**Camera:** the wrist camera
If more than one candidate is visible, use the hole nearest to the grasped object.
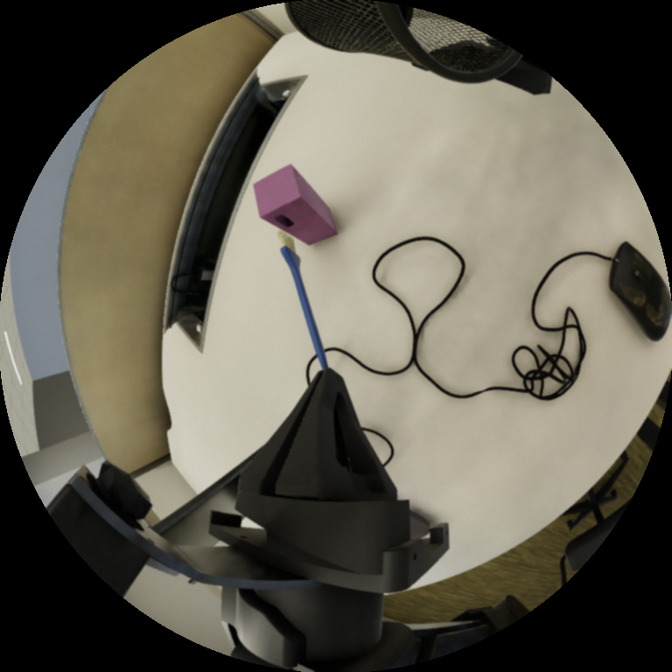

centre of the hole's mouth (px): (284, 221)
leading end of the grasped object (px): (285, 235)
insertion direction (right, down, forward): [-0.28, -0.96, -0.04]
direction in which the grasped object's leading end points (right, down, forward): [-0.31, -0.93, 0.19]
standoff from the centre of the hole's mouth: 14.2 mm
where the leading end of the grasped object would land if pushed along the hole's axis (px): (281, 219)
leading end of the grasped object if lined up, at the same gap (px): (289, 236)
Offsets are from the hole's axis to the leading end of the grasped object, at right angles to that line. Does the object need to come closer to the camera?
No.
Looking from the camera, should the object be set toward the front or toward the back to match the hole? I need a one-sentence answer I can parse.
It should be set toward the back.
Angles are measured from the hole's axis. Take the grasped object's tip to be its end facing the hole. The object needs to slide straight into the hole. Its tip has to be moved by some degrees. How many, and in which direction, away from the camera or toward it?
13.7 degrees, toward the camera.
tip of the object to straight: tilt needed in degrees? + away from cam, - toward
-13.7°
